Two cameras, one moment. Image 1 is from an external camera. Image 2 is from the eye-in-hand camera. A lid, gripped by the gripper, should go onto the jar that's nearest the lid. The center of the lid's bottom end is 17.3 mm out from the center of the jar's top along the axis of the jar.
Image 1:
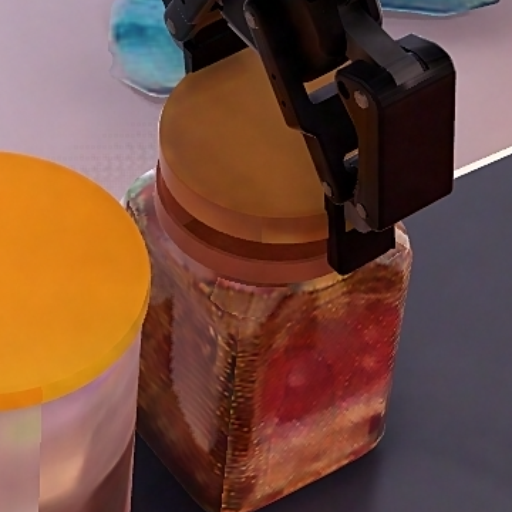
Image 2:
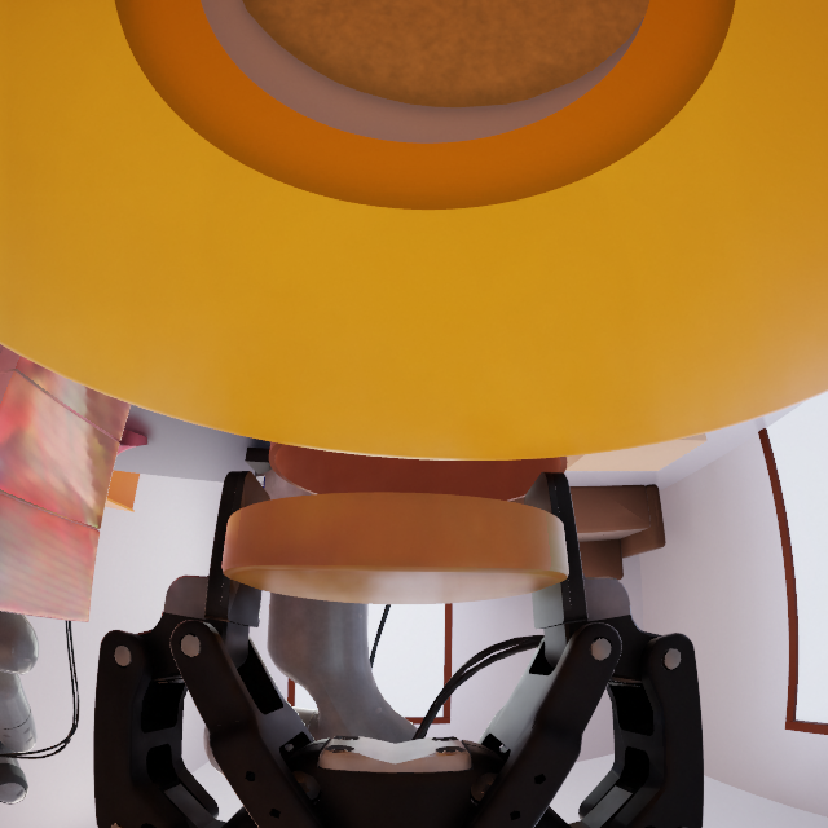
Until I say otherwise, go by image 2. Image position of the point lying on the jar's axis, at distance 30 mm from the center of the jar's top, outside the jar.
[415, 599]
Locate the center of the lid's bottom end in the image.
[395, 546]
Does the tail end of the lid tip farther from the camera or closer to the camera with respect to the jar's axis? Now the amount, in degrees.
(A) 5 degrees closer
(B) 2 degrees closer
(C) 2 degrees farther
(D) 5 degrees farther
A
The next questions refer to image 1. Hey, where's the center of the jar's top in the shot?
[270, 181]
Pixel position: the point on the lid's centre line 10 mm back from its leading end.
[284, 129]
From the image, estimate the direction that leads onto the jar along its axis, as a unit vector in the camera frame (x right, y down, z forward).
[-0.09, 0.71, 0.70]
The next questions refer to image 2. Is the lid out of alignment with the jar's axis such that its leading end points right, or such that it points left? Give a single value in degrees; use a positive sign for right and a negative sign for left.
-1
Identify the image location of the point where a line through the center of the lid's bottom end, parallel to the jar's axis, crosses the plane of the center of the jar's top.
[398, 478]
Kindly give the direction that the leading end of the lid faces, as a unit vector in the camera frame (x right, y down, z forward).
[-0.01, -0.86, 0.51]
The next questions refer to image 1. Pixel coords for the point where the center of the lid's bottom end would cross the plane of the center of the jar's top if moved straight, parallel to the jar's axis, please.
[279, 190]
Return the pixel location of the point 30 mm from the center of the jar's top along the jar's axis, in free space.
[278, 113]
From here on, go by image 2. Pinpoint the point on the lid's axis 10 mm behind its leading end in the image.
[395, 587]
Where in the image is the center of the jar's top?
[417, 478]
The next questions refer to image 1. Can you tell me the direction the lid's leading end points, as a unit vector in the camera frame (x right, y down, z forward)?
[-0.01, 0.69, 0.72]
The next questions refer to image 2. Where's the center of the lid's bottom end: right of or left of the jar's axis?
left
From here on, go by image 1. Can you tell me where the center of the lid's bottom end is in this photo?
[284, 151]
